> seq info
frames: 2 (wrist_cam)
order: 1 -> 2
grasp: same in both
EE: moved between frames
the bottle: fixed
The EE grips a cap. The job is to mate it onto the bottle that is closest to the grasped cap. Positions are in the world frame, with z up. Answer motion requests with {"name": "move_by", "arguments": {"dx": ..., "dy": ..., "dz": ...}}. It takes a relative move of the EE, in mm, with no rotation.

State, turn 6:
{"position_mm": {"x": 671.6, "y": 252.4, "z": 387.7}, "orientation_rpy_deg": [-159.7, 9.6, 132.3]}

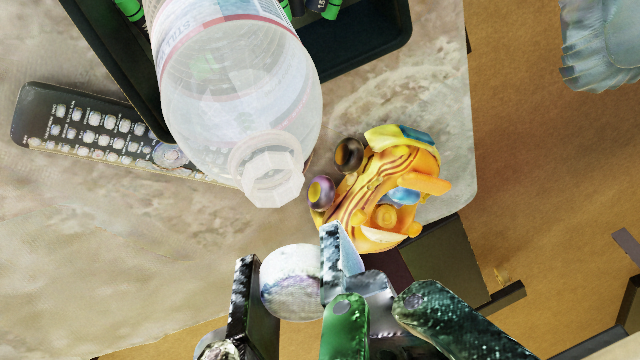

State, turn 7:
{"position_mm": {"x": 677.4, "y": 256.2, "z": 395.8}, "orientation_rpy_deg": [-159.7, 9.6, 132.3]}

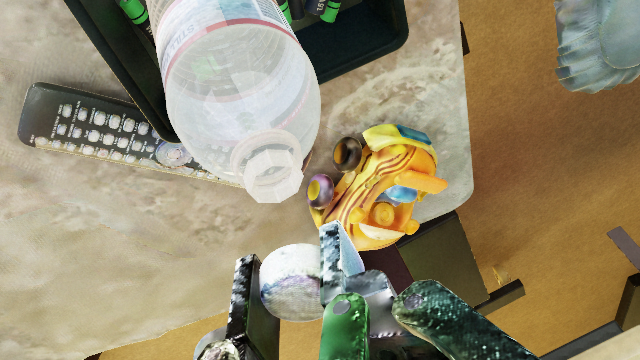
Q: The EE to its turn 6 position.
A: {"name": "move_by", "arguments": {"dx": -5.8, "dy": -3.8, "dz": -8.1}}

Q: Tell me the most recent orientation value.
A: [-159.7, 9.6, 132.3]
